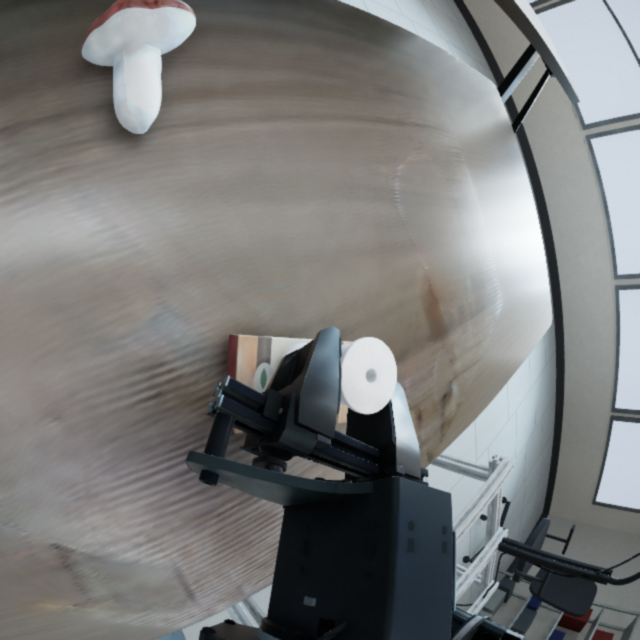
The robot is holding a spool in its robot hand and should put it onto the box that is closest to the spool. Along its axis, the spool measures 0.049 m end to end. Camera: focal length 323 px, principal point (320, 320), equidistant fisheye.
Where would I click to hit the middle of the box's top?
(302, 384)
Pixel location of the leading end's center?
(304, 372)
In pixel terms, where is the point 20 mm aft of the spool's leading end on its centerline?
(327, 373)
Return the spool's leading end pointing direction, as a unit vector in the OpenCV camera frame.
[-0.56, 0.10, 0.82]
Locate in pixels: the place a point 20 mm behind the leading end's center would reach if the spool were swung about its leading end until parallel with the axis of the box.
(328, 377)
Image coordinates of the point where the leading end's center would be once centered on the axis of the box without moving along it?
(307, 386)
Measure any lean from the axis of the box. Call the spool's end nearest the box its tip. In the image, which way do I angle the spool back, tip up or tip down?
Tip up
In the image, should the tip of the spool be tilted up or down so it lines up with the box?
up
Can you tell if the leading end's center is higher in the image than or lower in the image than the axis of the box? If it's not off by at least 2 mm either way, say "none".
Higher
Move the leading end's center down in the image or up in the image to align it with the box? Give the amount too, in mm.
7 mm down
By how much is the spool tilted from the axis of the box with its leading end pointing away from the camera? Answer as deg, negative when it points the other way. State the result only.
2
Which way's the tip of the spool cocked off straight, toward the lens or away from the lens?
Away
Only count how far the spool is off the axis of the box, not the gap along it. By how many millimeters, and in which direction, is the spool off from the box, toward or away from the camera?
4 mm toward the camera
